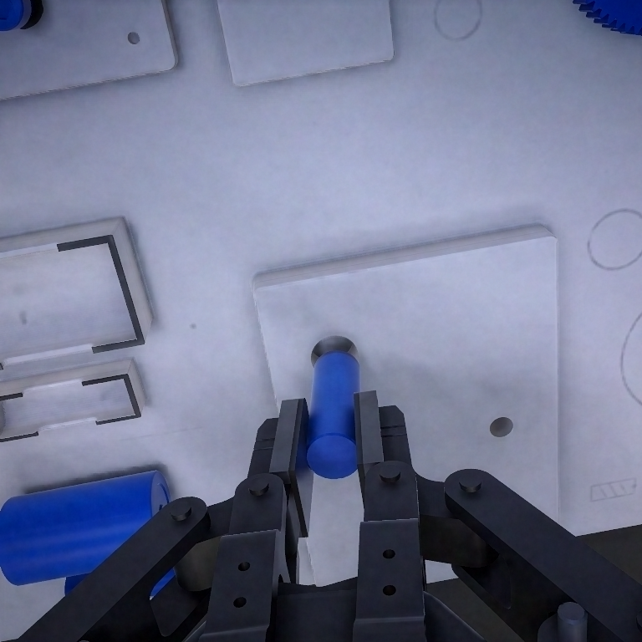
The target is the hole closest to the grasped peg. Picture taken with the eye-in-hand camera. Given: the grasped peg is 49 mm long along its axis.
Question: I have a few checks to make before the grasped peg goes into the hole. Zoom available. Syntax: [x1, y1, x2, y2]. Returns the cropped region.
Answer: [280, 280, 470, 470]
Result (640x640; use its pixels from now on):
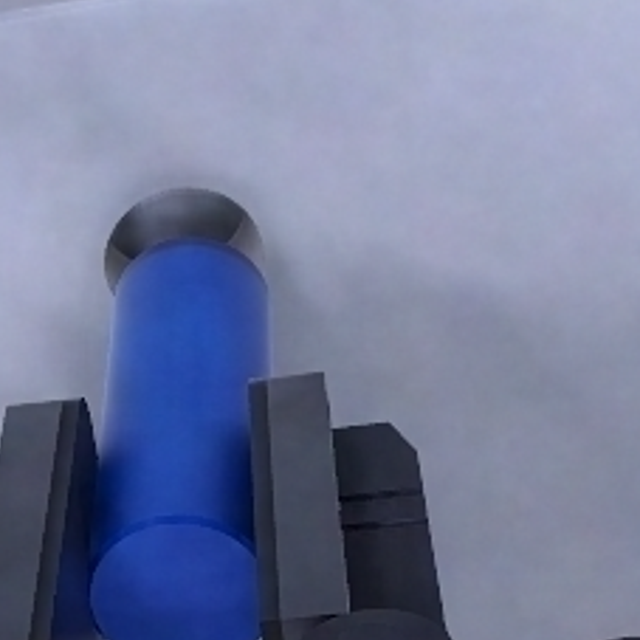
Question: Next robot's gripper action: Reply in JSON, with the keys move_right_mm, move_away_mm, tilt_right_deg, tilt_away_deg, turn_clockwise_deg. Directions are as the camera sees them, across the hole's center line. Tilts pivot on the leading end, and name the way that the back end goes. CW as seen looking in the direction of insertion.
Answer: {"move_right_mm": 0.2, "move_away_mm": -0.1, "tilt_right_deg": 7, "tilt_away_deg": 1, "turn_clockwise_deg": 0}
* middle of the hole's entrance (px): x=184, y=260
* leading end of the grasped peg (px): x=192, y=304
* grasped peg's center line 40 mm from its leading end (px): x=183, y=531
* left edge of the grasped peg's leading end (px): x=115, y=316
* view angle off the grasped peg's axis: 30°
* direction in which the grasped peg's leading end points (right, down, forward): [0.04, -0.43, 0.90]
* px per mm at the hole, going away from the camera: 8.3
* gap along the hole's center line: 9.3 mm
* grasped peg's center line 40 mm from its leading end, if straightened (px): x=242, y=529
